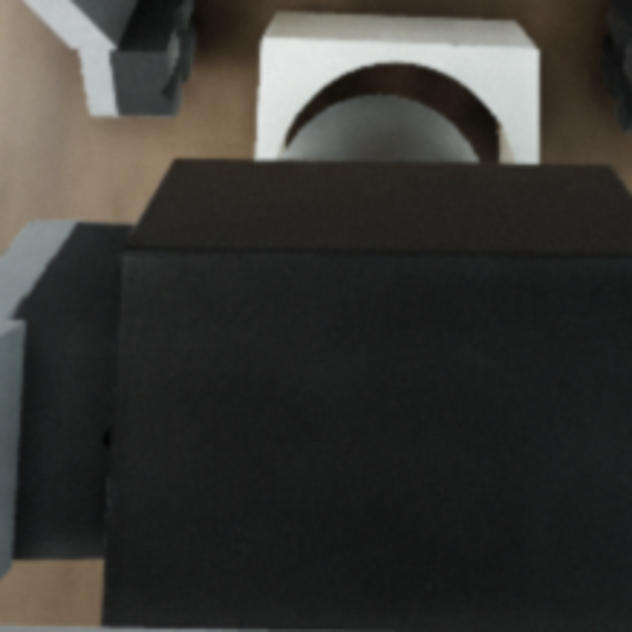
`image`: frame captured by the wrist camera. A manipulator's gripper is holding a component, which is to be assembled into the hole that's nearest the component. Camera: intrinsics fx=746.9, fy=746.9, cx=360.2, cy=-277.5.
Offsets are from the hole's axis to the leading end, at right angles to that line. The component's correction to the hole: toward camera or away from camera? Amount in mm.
Toward camera, 1.7 mm.
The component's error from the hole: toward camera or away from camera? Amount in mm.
Away from camera, 1.7 mm.
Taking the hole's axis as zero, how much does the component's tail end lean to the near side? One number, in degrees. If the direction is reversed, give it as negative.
-1
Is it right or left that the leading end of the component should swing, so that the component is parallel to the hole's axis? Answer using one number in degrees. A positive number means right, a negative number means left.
0
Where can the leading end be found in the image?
(379, 209)
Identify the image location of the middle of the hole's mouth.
(396, 193)
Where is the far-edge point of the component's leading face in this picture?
(386, 330)
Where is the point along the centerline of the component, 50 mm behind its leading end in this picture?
(389, 472)
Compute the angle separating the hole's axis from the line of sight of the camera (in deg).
23°
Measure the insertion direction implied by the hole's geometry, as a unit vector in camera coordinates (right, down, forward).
[0.01, 0.15, 0.99]
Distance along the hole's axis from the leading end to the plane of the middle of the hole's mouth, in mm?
1.4 mm
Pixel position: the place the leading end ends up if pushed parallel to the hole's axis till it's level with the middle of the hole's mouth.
(379, 205)
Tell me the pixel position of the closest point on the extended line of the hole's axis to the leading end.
(396, 197)
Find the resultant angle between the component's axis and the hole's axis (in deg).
1°
